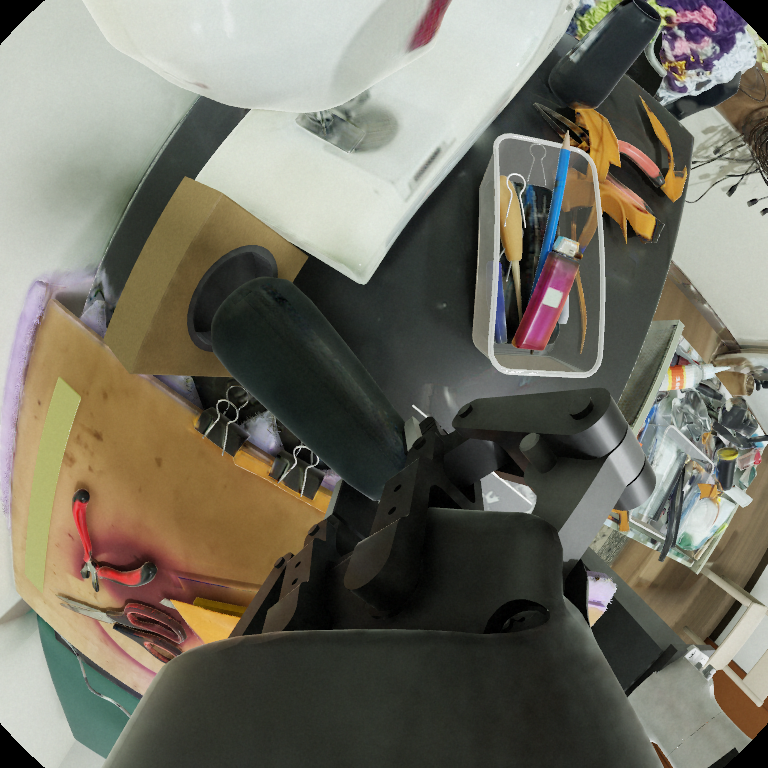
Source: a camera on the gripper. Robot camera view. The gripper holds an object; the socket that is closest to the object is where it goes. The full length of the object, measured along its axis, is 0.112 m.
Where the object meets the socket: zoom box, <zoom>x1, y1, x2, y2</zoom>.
<zoom>80, 0, 530, 450</zoom>
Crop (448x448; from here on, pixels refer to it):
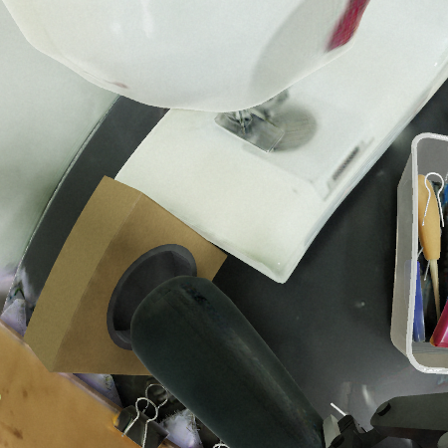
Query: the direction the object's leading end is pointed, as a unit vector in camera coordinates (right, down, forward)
[-0.69, -0.72, 0.05]
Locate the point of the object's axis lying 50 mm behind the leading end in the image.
[227, 379]
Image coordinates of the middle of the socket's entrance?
[154, 299]
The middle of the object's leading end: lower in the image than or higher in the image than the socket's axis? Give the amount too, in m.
Lower, 0.0004 m
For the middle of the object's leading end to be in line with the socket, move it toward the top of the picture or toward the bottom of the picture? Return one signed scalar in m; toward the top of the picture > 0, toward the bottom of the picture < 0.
0.0004
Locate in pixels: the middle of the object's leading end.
[162, 306]
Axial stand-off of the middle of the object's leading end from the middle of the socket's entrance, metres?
0.0069 m
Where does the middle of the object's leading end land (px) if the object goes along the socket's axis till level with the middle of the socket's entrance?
[154, 299]
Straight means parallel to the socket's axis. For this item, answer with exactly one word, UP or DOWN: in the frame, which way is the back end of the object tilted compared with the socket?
DOWN
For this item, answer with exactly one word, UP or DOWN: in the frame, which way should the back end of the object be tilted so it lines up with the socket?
UP
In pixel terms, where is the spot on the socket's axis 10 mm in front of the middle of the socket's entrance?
[167, 308]
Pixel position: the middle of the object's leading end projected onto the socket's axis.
[163, 305]
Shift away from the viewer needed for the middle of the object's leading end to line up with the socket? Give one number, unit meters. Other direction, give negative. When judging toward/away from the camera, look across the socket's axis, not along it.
0.0001
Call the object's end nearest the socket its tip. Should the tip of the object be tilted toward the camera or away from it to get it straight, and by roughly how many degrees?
Away from the camera, 9°
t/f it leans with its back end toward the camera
false
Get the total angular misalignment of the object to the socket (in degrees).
14 degrees
